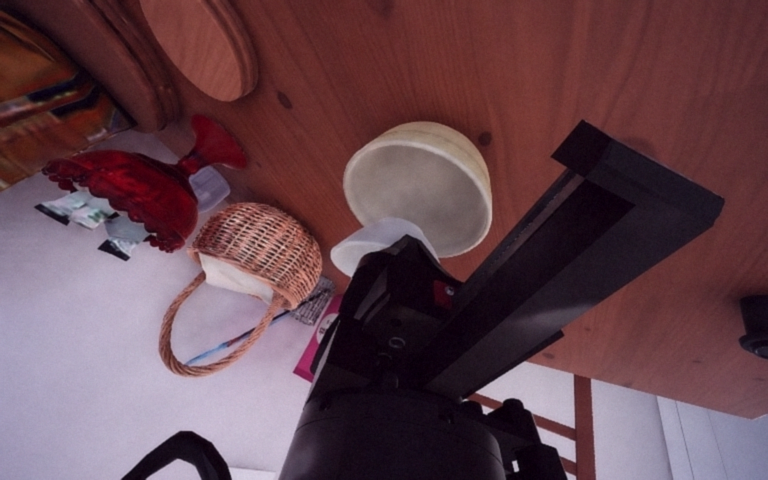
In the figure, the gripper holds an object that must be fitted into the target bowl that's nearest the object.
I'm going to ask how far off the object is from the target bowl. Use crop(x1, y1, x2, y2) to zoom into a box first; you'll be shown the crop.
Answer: crop(310, 70, 550, 310)
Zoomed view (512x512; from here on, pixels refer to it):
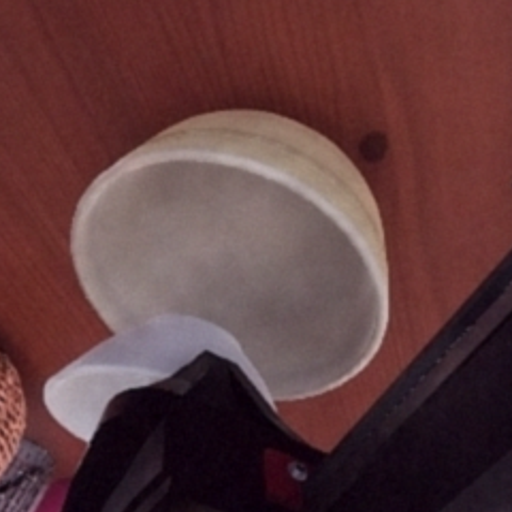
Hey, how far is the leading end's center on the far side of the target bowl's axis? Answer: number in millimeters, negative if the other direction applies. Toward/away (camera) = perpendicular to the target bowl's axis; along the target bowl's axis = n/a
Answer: 18
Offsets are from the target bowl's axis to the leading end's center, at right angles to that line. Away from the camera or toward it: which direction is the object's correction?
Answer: Toward the camera.
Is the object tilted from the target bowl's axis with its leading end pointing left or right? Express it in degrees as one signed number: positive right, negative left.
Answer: -8
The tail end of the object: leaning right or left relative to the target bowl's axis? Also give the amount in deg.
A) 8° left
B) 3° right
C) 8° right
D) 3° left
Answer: C
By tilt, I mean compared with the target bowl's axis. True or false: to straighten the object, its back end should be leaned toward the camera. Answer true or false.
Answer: true
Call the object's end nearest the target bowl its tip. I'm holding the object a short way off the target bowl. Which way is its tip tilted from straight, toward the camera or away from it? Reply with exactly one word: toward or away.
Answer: toward
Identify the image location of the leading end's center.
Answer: [190, 346]
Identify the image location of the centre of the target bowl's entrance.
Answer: [213, 302]
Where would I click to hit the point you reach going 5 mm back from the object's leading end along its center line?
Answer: [187, 357]
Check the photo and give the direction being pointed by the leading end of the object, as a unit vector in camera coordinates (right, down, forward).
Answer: [0.28, -0.84, 0.47]
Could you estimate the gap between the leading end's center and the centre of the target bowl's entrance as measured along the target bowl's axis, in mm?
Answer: 9
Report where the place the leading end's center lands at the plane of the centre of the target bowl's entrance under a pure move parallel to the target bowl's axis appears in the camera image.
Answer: [199, 329]
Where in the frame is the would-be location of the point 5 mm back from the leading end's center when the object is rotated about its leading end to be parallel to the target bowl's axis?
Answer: [186, 356]
